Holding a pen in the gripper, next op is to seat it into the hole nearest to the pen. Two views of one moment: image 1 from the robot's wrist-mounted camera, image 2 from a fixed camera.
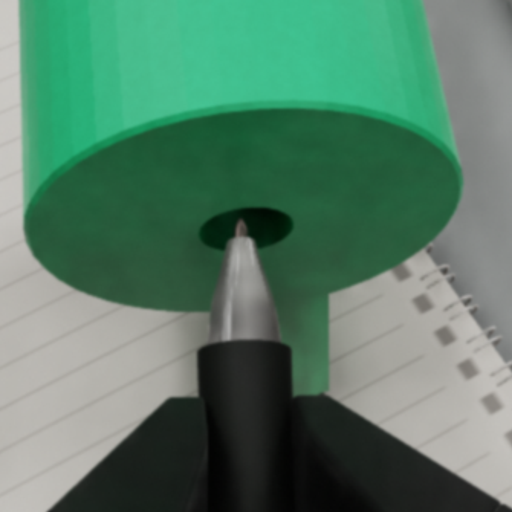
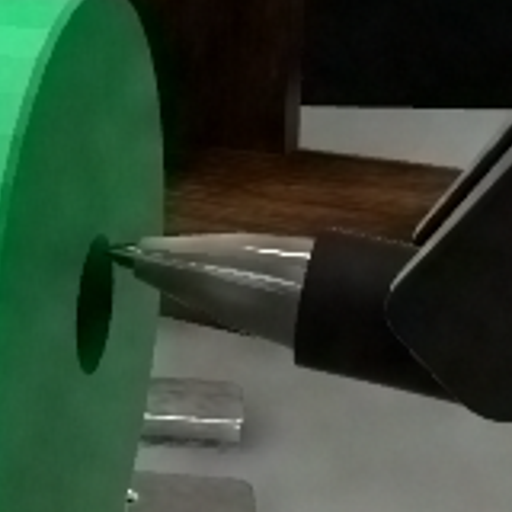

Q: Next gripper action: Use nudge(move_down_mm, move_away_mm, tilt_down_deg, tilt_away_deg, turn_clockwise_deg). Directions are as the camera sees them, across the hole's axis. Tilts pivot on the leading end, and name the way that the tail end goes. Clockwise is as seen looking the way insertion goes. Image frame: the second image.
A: nudge(4.6, 2.9, -6, 2, 0)
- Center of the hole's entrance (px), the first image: (246, 230)
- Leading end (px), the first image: (240, 219)
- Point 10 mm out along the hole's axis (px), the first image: (255, 301)
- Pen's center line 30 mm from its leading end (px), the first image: (247, 465)
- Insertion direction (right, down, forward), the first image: [-0.11, -0.91, 0.39]
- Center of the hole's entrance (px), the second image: (95, 304)
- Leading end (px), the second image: (105, 250)
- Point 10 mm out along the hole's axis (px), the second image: (213, 318)
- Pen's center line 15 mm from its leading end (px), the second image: (287, 290)
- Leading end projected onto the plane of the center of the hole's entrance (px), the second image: (92, 249)
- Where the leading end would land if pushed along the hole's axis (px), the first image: (239, 211)

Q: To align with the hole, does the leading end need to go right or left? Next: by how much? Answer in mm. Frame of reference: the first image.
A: Right, 0.5 mm
